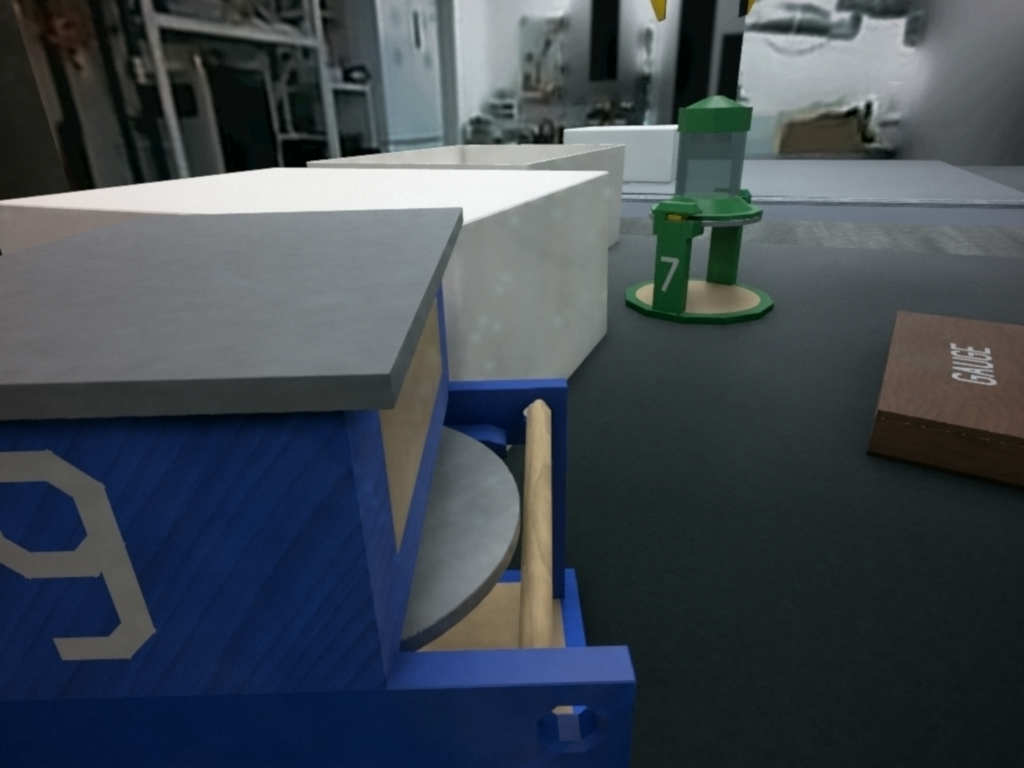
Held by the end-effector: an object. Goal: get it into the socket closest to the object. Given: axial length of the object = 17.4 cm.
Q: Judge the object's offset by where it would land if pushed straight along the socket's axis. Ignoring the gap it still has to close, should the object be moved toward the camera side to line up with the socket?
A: No
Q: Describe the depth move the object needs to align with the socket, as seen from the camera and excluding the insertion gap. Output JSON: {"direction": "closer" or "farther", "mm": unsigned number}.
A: {"direction": "farther", "mm": 6.7}
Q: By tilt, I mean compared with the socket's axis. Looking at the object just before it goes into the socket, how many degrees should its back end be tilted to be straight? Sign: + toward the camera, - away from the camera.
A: +14°
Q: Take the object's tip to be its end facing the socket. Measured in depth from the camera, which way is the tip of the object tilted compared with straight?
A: Toward the camera
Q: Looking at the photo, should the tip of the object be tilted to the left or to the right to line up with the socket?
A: To the left.
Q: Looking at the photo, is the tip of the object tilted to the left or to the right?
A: To the right.
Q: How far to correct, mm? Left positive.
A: 1.2 mm
